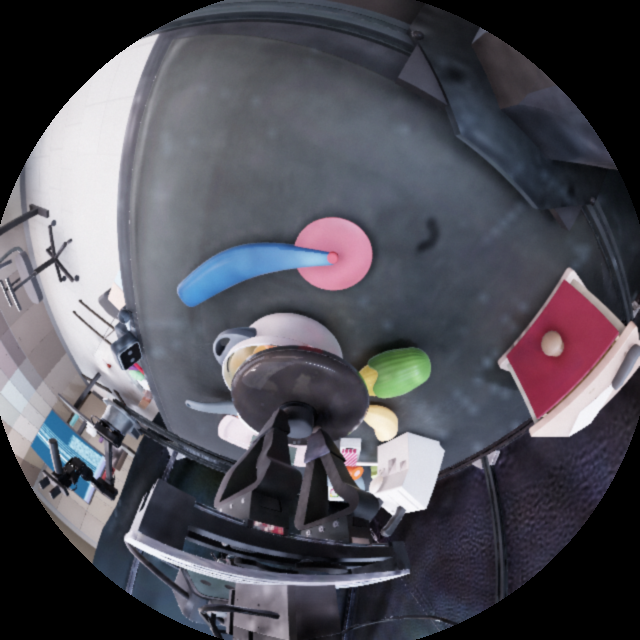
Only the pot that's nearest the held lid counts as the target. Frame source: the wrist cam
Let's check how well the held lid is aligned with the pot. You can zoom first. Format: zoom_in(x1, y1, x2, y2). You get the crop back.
zoom_in(130, 180, 470, 520)
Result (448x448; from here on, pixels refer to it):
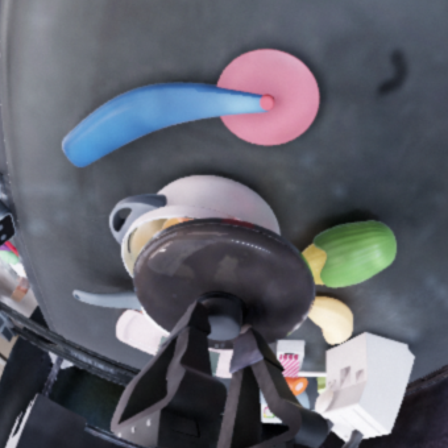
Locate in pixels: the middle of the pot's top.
(199, 278)
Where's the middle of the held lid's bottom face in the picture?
(222, 292)
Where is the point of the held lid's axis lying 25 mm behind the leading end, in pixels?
(218, 323)
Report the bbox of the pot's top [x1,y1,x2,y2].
[121, 216, 283, 319]
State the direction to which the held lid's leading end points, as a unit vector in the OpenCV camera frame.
[0.03, -0.45, 0.89]
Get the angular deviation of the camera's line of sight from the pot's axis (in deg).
56°
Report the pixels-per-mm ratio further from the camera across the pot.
0.8
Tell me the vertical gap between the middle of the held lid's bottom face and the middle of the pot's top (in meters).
0.0147 m
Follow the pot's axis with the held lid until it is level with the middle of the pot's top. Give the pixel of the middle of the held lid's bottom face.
(226, 274)
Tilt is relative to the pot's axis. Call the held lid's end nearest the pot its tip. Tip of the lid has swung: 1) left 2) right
1
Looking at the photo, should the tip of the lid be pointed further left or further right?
It should be pointed further right.
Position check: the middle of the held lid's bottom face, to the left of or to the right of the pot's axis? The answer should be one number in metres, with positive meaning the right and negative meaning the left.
0.0176
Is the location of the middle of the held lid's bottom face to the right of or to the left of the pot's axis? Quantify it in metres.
right, 0.0176 m
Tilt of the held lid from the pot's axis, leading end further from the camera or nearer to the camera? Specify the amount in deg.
further, 11°
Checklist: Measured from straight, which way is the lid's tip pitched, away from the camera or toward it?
The tip is pitched 11° away from the camera.
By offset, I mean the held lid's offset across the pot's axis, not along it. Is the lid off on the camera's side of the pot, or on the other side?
the camera's side
